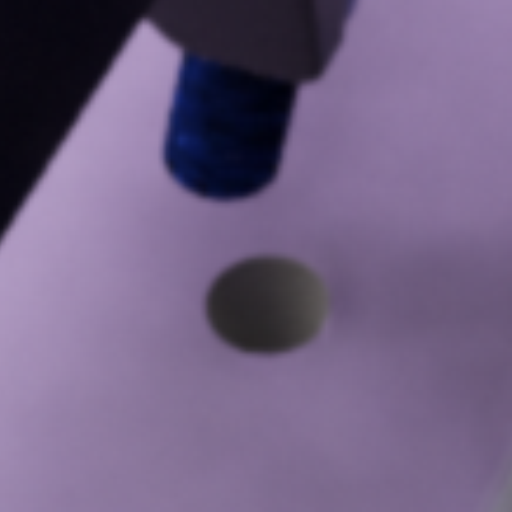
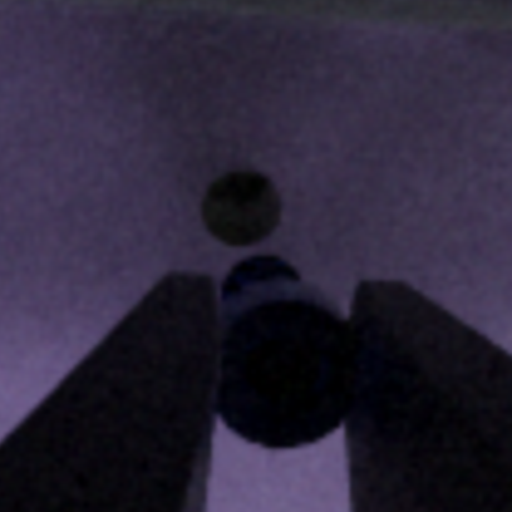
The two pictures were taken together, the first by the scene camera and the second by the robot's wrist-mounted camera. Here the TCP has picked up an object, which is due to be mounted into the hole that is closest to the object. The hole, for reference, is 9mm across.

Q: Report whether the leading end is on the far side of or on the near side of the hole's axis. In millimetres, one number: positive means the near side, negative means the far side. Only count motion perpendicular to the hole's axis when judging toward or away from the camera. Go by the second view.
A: -2.7
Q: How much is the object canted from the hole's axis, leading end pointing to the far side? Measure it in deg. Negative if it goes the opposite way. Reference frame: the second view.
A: 10
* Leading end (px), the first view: (221, 157)
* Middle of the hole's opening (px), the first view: (267, 304)
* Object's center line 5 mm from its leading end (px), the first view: (230, 115)
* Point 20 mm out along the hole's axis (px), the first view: (259, 133)
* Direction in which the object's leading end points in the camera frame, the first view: [-0.28, 0.56, 0.78]
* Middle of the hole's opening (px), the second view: (242, 209)
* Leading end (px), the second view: (261, 292)
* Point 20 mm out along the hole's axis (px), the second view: (255, 279)
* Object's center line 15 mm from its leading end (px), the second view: (270, 332)
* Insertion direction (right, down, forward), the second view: [0.05, -0.23, 0.97]
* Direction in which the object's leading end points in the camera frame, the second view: [0.08, -0.06, 1.00]
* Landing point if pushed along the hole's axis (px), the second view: (250, 230)
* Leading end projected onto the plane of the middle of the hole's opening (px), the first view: (230, 304)
